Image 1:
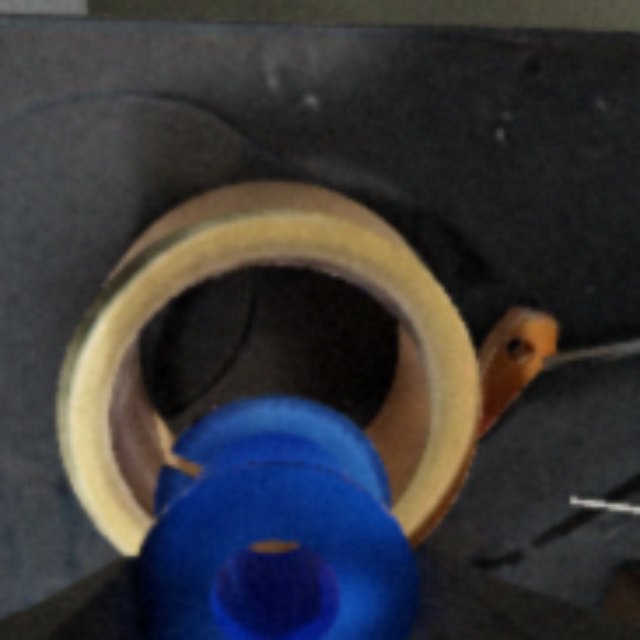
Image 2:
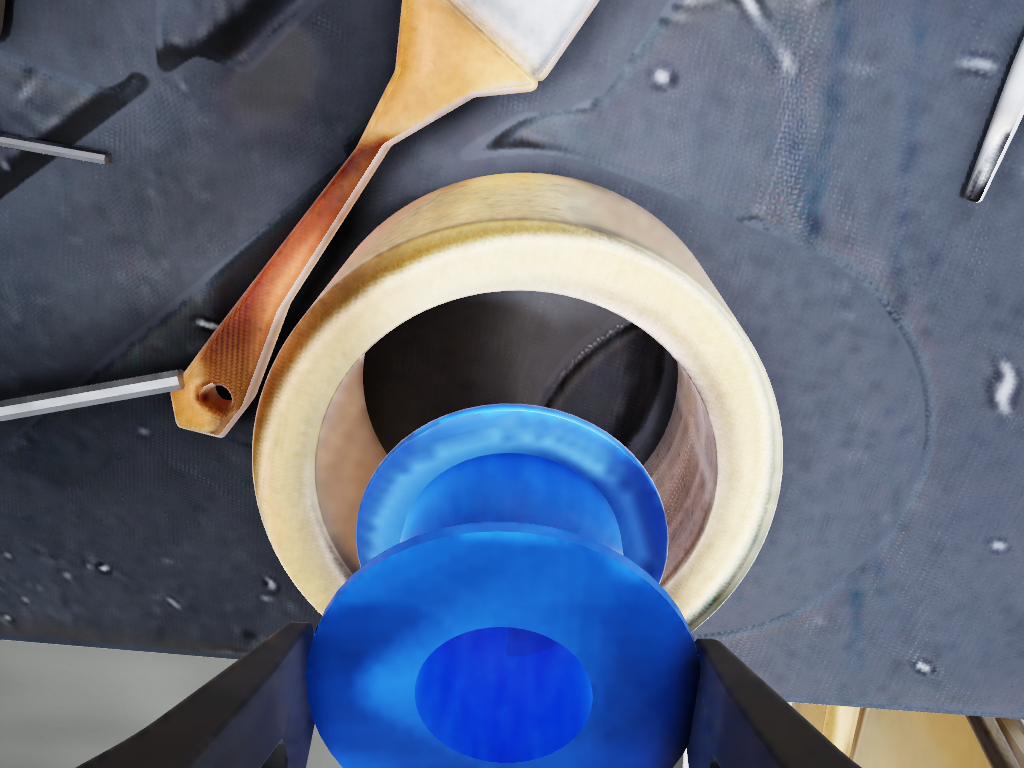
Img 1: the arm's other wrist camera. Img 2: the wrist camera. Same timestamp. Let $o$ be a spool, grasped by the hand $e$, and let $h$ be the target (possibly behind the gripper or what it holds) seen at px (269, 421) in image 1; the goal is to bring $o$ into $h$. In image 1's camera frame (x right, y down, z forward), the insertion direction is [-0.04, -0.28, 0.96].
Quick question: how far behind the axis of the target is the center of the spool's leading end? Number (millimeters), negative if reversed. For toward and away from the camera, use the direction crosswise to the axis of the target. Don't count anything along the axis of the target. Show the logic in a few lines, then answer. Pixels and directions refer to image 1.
Image 1: leading end at [273, 504], target at [269, 421]
Image 2: leading end at [511, 541], target at [516, 486]
Let g be the gap along the axis, d the offset away from image 1's camera, and s the offset to the right in image 1
s ≈ 0.4 mm
In image 1 it looks 17.5 mm out along the axis: 0.41 g + 0.91 d = 17.5
In image 2 it looks 9.0 mm out along the axis: 0.5 g - 0.87 d - 0.01 s = 9.0
Solving: g = 28.9 mm, d = 6.2 mm
Final answer: 6.2

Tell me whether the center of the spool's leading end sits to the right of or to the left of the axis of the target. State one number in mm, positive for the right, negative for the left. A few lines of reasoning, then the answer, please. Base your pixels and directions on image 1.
Leading end at [273, 504], target at [269, 421]
Gap along the axis ≈ 29.0 mm
Pushed straight in, it lands at [272, 444]
Its miss has a component of 1.8 px to the right
Scale that way ≈ 4.07 px/mm
Offset = 1.8 / 4.07 = 0.4 mm
Final answer: 0.4

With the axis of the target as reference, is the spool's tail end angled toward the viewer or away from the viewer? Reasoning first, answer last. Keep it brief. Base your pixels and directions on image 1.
If it were straight, the spool would be seen about 30° from end-on
It's seen about 28° from end-on
Its tail end leans 30 - 28 = 2° toward the viewer, so its leading end points away from the viewer
Final answer: toward
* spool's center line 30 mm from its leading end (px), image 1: [274, 586]
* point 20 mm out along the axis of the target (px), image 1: [270, 459]
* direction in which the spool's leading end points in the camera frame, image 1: [-0.04, -0.25, 0.97]
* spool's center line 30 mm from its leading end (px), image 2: [505, 674]
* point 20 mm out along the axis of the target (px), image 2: [514, 542]
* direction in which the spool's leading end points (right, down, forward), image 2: [0.03, -0.41, 0.91]
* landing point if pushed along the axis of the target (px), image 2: [515, 458]
